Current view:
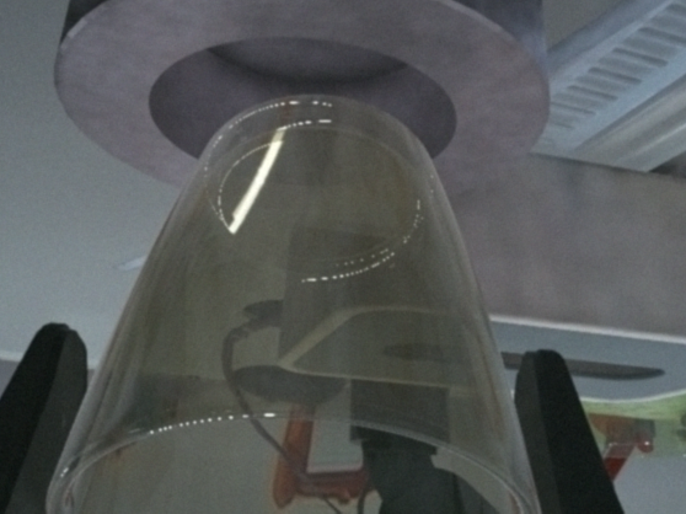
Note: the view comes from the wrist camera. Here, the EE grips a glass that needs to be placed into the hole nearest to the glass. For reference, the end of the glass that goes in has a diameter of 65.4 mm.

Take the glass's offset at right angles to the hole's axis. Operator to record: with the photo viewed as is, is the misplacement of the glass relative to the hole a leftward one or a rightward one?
Rightward

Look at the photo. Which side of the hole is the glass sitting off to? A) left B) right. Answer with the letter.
B

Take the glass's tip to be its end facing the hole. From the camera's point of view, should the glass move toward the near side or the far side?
Toward the near side.

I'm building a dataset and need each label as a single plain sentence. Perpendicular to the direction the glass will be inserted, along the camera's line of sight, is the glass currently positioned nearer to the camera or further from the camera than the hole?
It is positioned further from the camera.

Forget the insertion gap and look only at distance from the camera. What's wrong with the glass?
Too far from the camera.

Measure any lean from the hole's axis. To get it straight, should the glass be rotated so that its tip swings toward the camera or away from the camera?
Toward the camera

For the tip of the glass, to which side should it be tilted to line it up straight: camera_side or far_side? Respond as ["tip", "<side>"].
["tip", "camera_side"]

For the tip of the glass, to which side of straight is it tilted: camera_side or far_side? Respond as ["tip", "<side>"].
["tip", "far_side"]
